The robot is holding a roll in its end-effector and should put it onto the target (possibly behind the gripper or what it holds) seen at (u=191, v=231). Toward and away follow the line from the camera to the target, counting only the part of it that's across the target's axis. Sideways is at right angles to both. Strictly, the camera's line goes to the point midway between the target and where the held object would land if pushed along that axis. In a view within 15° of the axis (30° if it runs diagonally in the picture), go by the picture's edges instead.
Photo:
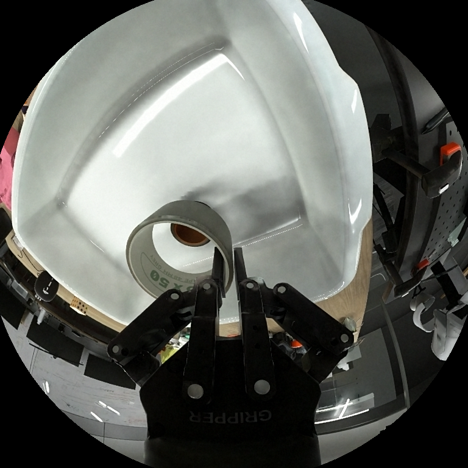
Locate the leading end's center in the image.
x=188, y=242
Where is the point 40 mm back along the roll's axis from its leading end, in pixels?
x=178, y=264
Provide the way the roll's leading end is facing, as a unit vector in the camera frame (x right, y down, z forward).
[-0.04, -0.40, 0.92]
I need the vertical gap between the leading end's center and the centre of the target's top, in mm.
16 mm
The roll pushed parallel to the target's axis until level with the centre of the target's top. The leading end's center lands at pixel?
x=191, y=231
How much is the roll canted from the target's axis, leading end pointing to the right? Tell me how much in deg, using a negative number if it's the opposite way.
4
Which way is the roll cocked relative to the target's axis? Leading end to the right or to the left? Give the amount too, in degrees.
right, 4 degrees
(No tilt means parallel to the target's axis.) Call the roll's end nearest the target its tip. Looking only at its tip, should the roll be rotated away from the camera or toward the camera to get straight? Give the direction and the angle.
Toward the camera, 17°
